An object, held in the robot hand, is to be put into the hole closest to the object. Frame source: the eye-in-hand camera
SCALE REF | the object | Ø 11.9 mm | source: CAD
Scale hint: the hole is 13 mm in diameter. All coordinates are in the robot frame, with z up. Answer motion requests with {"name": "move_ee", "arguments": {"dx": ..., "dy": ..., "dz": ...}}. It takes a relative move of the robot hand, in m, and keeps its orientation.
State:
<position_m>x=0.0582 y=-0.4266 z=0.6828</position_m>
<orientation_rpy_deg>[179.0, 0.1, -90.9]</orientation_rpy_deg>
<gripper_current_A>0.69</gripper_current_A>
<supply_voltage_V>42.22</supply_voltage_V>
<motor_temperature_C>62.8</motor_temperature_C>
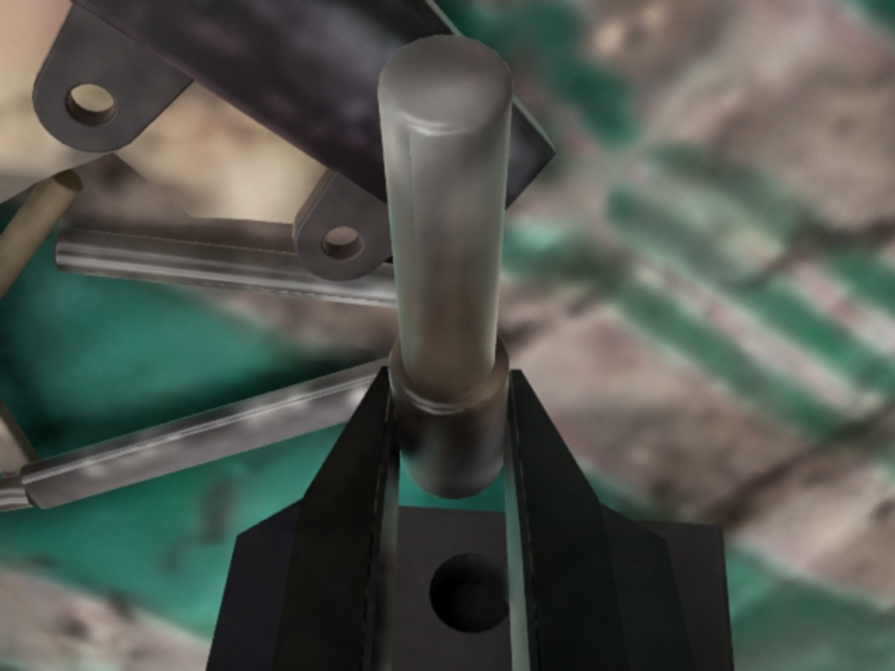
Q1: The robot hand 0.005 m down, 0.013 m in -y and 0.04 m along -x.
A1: {"name": "move_ee", "arguments": {"dx": -0.0400, "dy": -0.0130, "dz": -0.0050}}
